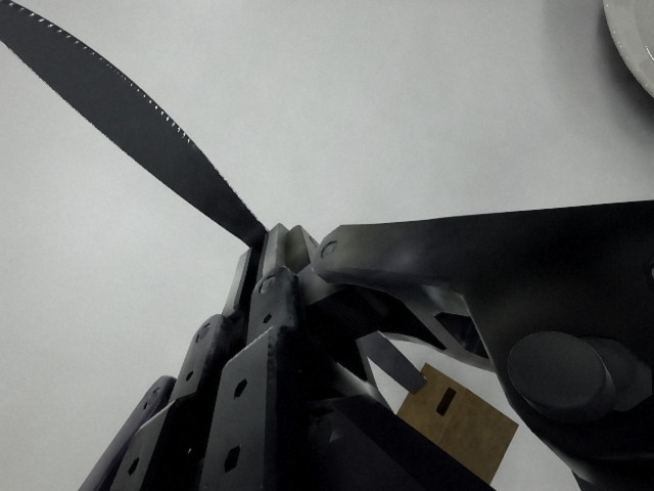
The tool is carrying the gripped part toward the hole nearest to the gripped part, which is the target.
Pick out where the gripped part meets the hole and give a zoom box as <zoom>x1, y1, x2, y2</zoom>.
<zoom>360, 300, 490, 430</zoom>
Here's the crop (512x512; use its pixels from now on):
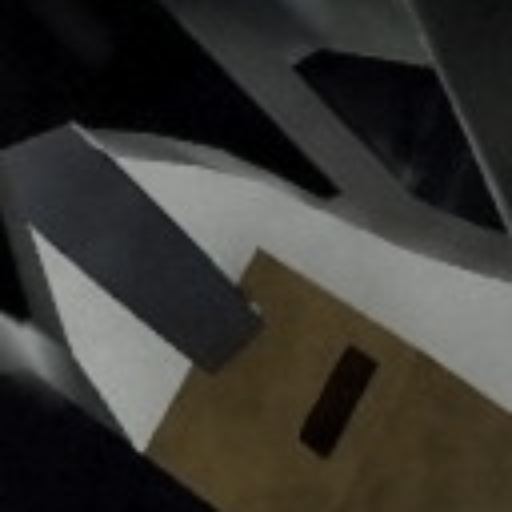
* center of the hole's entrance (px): [337, 401]
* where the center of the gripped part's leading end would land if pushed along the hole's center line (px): [288, 376]
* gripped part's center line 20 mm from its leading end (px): [144, 260]
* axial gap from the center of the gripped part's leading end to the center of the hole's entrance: 12 mm
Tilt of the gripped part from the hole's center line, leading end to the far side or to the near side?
near side
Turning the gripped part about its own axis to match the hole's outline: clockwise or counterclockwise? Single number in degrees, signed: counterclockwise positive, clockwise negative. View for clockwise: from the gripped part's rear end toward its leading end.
14
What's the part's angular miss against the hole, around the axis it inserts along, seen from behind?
14 degrees clockwise
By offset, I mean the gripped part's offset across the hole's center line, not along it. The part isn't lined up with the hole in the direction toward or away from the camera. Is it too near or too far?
Too far
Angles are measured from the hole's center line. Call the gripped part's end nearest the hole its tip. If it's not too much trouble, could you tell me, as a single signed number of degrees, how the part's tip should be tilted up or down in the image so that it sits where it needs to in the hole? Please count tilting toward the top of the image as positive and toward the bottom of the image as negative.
+7°
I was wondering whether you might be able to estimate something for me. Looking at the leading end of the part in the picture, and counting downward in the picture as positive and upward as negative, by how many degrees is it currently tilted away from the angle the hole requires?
+7°
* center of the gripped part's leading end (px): [234, 343]
